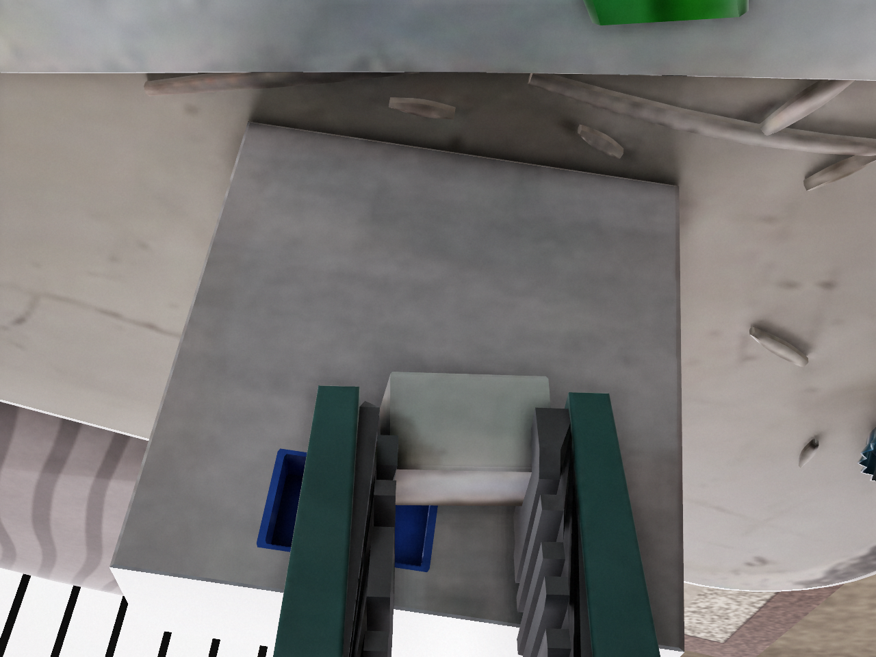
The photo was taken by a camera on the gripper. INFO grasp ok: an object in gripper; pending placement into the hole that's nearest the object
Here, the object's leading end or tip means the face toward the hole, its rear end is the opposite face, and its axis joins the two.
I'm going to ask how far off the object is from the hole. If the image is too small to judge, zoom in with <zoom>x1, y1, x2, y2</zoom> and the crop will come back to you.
<zoom>140, 127, 670, 657</zoom>
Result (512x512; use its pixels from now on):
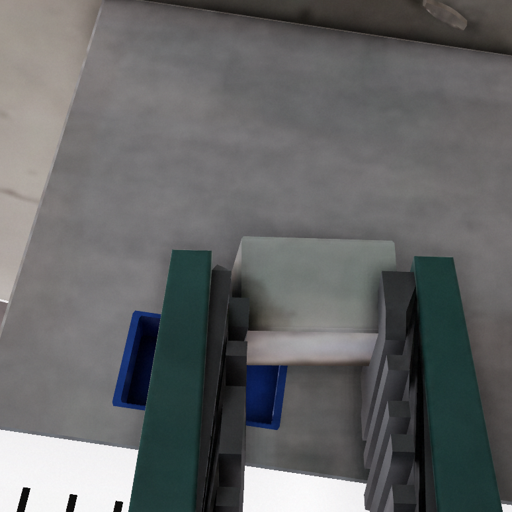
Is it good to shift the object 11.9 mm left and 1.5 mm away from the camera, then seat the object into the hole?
Not yet. Tilt the object's rear end 3° away from the camera, pivoting on its leading end. Twist it 8° clockwise, as seen from its rear end. Then make that move, and guide it straight in.
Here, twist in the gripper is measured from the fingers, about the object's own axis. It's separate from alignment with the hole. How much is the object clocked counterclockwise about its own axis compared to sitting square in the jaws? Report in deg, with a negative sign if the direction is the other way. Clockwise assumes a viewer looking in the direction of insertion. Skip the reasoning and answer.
2
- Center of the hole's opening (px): [204, 368]
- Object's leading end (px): [308, 320]
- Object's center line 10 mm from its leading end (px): [316, 283]
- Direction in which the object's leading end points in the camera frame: [-0.07, 0.50, 0.86]
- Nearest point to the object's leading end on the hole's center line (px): [207, 295]
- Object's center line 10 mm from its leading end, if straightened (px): [317, 279]
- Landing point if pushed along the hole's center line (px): [291, 390]
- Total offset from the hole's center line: 12.0 mm
